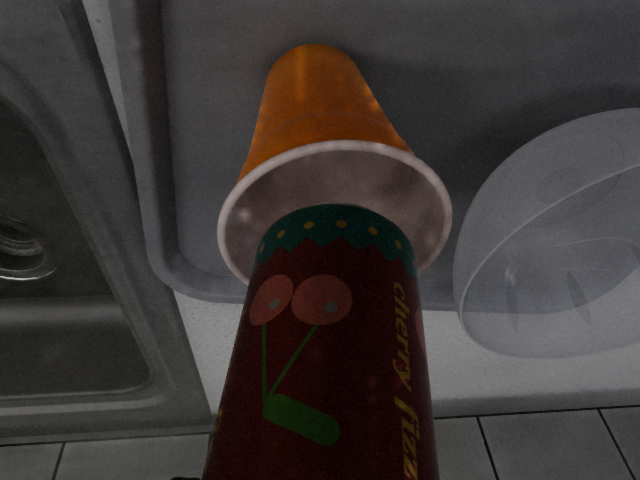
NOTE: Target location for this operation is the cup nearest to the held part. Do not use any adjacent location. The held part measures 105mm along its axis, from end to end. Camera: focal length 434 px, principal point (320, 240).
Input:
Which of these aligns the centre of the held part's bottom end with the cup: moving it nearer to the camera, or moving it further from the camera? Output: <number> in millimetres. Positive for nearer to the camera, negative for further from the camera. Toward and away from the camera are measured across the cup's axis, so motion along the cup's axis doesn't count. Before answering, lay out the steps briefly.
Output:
Leading end at (336, 247), cup at (336, 241)
Gap along the axis ≈ 7.3 mm
Pushed straight in, it lands at (334, 233)
Its miss has a component of 7.9 px nearer to the camera
Scale that way ≈ 1.74 px/mm
Offset = 7.9 / 1.74 = 4.5 mm
Answer: -4.5

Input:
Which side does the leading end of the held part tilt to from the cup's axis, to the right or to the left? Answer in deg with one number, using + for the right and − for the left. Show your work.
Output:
Leading end at (336, 247)
50 mm back along its center line: (328, 371)
If it were straight, that would be at (355, 373)
The difference has a component of 25.9 px to the left
At about 3.38 px/mm, that's 25.9 / 3.38 = 7.7 mm
Its tail end leans asin(7.7 / 50) = 9° that way, so its leading end points to the right
Answer: 9
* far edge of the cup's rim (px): (344, 302)
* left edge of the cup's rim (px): (229, 256)
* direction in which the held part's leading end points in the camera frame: [0.08, -0.71, 0.70]
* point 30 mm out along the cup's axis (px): (345, 304)
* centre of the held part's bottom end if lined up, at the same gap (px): (338, 255)
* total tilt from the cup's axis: 9°
